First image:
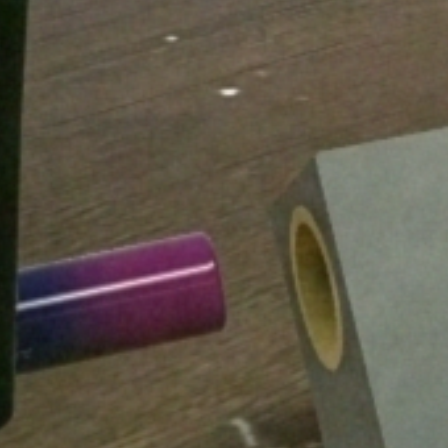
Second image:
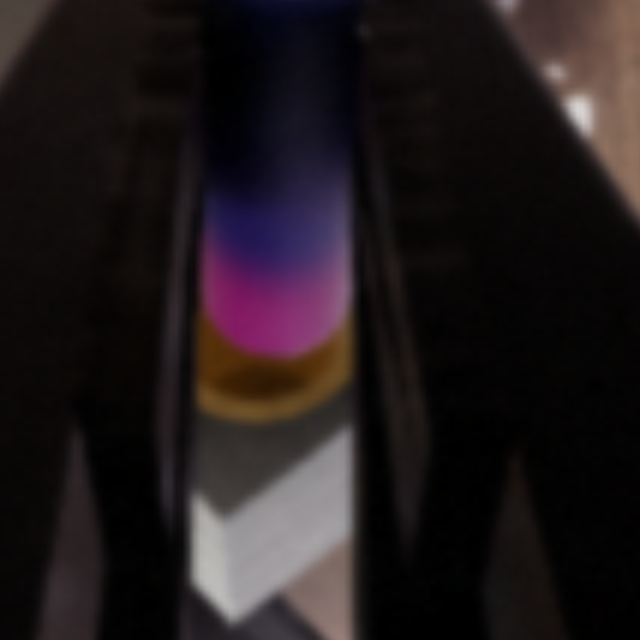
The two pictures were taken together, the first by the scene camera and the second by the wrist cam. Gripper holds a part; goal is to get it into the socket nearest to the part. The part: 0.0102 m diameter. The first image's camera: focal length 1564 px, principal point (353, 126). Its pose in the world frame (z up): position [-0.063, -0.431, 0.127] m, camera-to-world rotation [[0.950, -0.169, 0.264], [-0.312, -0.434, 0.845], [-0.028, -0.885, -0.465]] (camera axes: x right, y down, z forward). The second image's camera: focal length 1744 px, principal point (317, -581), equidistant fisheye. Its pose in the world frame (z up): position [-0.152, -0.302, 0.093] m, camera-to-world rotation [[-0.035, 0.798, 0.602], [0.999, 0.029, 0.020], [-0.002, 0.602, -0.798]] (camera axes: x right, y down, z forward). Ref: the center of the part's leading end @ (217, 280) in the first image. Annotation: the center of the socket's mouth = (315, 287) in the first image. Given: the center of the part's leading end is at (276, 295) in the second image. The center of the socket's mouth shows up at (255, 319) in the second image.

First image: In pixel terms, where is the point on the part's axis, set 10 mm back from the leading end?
(118, 301)
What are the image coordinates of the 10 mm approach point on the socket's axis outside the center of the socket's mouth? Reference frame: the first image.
(219, 308)
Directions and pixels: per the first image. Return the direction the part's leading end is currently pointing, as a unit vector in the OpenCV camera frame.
[0.95, -0.18, 0.25]
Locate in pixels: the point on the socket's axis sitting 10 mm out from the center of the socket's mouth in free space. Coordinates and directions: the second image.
(254, 265)
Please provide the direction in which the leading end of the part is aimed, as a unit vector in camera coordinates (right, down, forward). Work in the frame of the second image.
[-0.04, 0.81, 0.59]
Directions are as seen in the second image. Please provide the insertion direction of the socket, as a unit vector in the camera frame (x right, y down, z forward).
[-0.02, 0.80, 0.60]
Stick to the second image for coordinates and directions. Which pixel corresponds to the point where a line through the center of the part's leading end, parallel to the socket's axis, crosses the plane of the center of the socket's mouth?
(276, 346)
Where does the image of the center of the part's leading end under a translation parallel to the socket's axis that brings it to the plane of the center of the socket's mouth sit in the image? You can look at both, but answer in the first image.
(309, 261)
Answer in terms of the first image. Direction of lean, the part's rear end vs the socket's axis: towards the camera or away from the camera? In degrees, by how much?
1° away
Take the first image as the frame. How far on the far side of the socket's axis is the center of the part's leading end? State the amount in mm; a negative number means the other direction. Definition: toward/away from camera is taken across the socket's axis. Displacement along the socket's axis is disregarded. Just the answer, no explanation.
0
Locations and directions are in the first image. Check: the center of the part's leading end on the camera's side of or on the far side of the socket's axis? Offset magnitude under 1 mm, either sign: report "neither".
neither
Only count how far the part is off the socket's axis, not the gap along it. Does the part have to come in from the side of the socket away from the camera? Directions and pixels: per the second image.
No
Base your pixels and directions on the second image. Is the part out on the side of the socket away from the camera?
No
